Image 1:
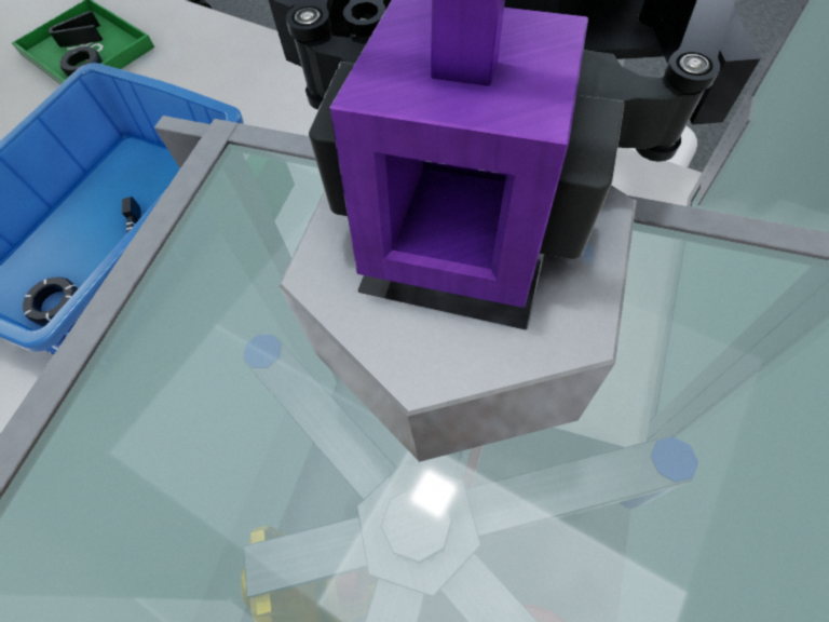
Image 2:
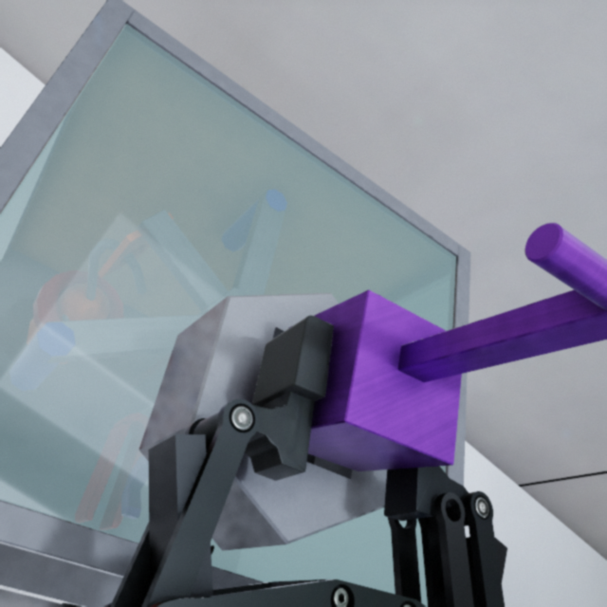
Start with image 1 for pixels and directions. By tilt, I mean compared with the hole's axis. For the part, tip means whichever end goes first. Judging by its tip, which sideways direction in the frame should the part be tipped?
Right

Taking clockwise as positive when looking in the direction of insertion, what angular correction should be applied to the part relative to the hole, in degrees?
2°

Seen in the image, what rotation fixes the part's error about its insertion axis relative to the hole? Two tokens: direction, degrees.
clockwise 2

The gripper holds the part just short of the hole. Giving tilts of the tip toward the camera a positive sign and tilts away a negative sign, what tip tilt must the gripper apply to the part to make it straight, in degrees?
-6°

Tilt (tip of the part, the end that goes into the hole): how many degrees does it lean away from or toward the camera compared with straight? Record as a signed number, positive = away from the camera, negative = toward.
-6°

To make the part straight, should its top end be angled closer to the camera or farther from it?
It should be angled closer to the camera.

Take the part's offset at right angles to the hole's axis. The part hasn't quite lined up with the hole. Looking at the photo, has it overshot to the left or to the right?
It has overshot to the left.
